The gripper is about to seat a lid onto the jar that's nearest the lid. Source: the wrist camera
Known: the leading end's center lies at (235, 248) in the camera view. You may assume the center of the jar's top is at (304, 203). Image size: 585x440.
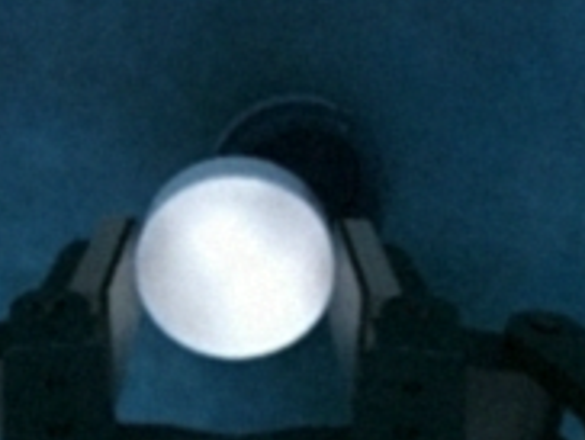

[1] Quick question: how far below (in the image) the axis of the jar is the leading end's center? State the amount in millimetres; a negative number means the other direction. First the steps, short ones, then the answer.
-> Leading end at (235, 248), jar at (304, 203)
Gap along the axis ≈ 3.6 mm
Pushed straight on, it lands at (235, 243)
Its miss has a component of 40.3 px toward the bottom of the picture
Scale that way ≈ 4.57 px/mm
Offset = 40.3 / 4.57 = 8.8 mm
Final answer: 8.8

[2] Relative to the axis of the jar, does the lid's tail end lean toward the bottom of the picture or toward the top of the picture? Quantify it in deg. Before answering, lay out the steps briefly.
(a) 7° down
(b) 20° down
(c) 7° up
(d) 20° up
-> Leading end at (235, 248)
10 mm back along its center line: (235, 267)
If it were straight, that would be at (236, 261)
The difference has a component of 6.0 px toward the bottom of the picture
At about 4.85 px/mm, that's 6.0 / 4.85 = 1.2 mm
Its tail end leans asin(1.2 / 10) = 7° that way, so its leading end points toward the top of the picture
Final answer: a

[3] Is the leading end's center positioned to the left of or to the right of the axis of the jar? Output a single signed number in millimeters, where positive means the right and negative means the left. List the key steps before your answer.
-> Leading end at (235, 248), jar at (304, 203)
Gap along the axis ≈ 3.6 mm
Pushed straight on, it lands at (235, 243)
Its miss has a component of 68.2 px to the left
Scale that way ≈ 4.7 px/mm
Offset = 68.2 / 4.7 = 14.5 mm
Final answer: -14.5
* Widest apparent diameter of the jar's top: 170 px
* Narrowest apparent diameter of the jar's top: 162 px
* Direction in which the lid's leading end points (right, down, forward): [-0.01, -0.33, 0.94]
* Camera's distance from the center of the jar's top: 16.8 cm
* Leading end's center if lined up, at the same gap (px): (305, 206)
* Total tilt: 7°
